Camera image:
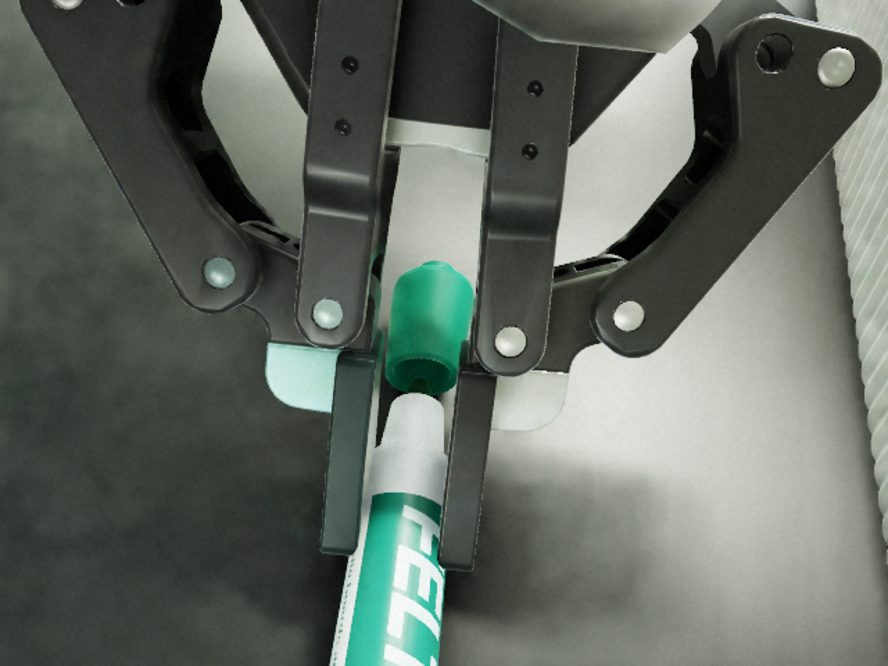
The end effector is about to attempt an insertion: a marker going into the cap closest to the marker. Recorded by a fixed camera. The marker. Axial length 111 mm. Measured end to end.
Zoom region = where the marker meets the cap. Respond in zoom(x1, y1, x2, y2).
zoom(350, 310, 600, 560)
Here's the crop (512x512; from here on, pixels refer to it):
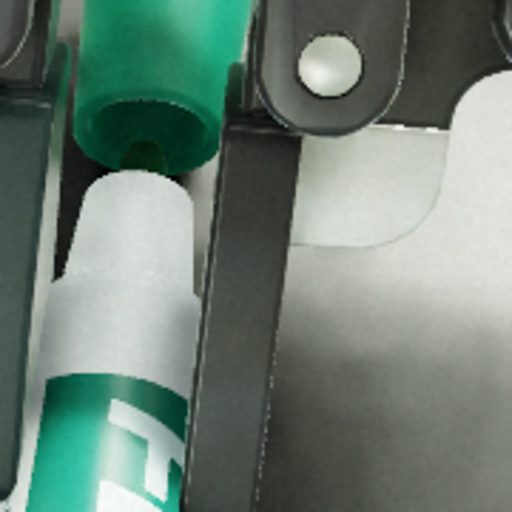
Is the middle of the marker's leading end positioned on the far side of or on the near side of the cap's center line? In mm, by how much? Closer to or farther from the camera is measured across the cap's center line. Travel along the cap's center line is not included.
Far side, 1.5 mm
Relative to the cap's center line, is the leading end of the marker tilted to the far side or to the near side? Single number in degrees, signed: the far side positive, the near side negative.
5.0
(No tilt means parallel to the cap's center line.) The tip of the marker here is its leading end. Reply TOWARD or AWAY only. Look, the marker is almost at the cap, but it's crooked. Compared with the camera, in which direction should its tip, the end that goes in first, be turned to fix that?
TOWARD
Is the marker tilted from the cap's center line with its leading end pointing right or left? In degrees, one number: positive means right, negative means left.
-0.4
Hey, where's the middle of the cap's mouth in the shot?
(147, 136)
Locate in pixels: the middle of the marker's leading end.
(146, 147)
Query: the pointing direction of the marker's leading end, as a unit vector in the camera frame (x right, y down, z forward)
[0.08, -0.75, 0.66]
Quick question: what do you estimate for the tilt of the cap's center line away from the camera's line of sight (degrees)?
56.7 degrees
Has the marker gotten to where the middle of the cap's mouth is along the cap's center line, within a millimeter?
Yes
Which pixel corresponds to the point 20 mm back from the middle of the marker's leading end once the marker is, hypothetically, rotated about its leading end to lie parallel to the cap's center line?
(122, 316)
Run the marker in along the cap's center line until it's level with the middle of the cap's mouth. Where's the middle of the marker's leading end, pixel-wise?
(146, 144)
